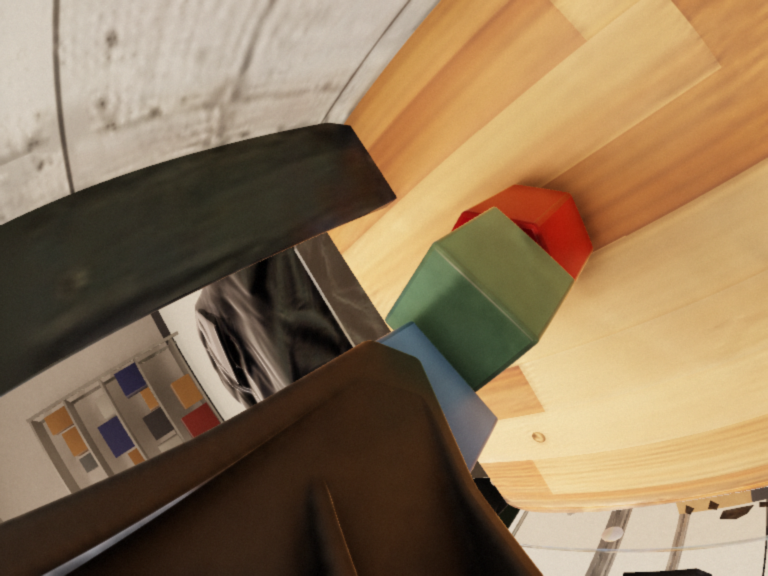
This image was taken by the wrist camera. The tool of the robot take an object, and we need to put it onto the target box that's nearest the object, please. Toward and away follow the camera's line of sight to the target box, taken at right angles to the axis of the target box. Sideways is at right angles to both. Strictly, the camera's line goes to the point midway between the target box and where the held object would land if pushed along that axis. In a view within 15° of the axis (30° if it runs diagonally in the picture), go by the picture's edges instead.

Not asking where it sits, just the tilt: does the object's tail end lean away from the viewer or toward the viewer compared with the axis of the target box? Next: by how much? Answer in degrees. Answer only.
21° toward

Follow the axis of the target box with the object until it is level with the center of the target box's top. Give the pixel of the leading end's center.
(432, 385)

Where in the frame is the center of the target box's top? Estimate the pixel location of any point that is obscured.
(450, 331)

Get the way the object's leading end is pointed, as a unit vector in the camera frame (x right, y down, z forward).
[0.49, -0.17, 0.86]

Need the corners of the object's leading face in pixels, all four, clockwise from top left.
(344, 383), (413, 317), (501, 418), (418, 469)

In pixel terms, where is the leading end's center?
(416, 401)

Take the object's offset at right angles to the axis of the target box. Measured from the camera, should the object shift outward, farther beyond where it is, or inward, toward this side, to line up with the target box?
Inward

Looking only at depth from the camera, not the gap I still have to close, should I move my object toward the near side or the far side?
Toward the near side.

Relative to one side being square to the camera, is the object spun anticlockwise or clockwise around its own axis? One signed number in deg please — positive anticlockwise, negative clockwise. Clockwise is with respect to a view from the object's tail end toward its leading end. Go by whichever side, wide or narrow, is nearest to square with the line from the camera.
-6

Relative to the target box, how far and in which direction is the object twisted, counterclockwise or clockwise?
It's twisted 4° clockwise.

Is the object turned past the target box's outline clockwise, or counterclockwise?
clockwise
